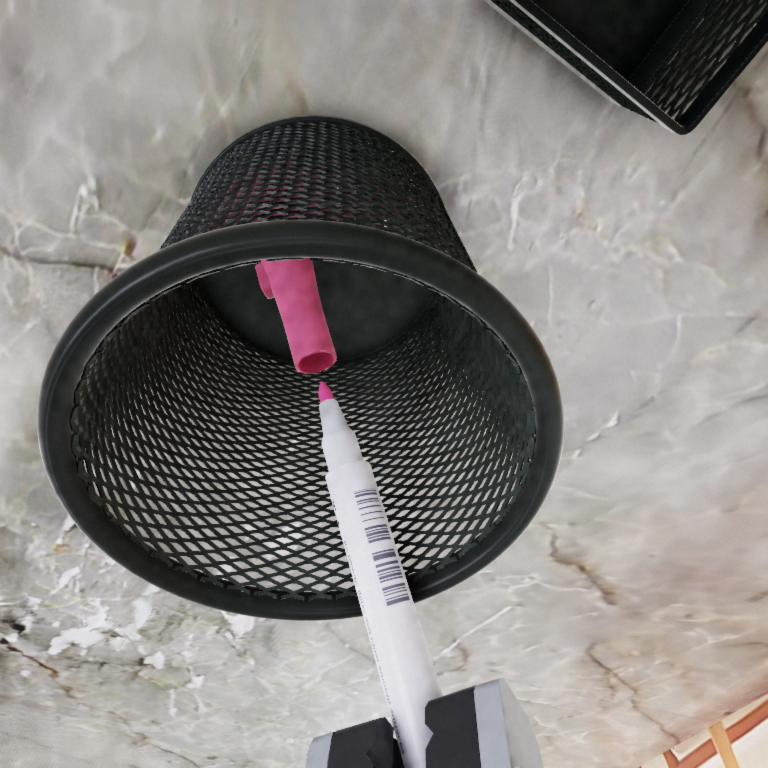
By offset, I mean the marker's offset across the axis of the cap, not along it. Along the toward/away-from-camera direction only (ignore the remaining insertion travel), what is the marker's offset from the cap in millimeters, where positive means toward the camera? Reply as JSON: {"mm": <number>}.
{"mm": -1.6}
